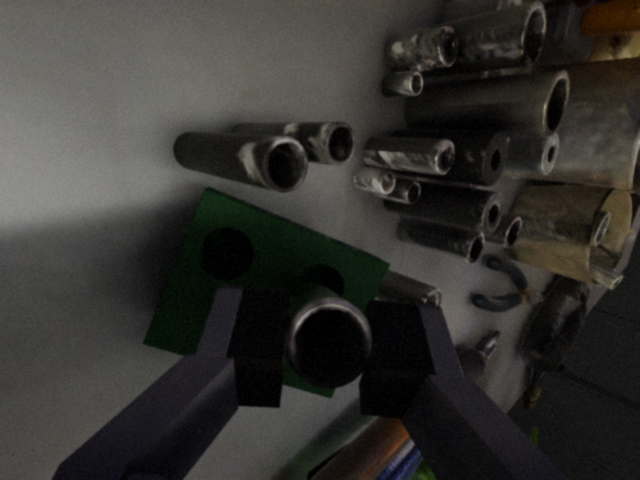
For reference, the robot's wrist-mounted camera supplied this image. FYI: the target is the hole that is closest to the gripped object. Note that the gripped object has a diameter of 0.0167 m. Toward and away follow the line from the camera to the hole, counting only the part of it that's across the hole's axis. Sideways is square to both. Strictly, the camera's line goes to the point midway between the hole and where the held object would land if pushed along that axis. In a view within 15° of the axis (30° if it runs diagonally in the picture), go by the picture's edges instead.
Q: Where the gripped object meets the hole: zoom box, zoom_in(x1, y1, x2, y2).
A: zoom_in(210, 210, 450, 450)
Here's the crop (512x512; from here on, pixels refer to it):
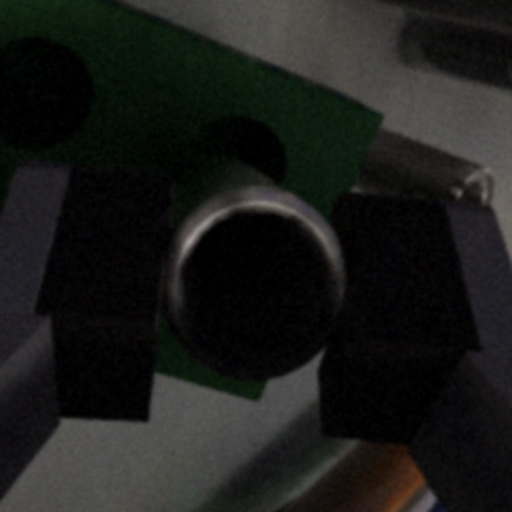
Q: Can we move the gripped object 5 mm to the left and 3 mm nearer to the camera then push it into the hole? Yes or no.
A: No. That move goes the wrong way. Tilt the gripped object's back end 15 degrees further from the camera, pivoting on its leading end. Move the gripped object 5 mm to the right and 3 mm nearer to the camera. Then slide it straight in.
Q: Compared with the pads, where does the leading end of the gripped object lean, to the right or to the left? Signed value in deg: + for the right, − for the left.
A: -1
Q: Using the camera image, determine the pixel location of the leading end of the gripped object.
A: (219, 204)
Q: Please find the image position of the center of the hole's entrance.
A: (234, 168)
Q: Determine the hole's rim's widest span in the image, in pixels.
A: 108 px
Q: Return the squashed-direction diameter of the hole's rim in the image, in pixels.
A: 101 px
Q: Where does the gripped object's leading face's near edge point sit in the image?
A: (194, 163)
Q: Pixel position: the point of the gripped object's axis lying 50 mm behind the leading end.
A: (244, 259)
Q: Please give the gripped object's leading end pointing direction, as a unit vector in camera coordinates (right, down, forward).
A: [-0.07, 0.08, 0.99]
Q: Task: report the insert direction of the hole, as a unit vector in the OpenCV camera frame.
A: [-0.20, -0.14, 0.97]
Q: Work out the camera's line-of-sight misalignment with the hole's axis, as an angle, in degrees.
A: 20 degrees
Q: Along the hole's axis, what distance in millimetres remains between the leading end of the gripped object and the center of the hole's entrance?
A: 3 mm
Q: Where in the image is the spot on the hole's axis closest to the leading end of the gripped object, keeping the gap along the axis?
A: (237, 172)
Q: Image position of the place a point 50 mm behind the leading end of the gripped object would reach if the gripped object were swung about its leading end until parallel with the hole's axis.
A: (303, 360)
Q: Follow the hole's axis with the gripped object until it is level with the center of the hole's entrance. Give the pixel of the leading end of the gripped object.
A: (217, 200)
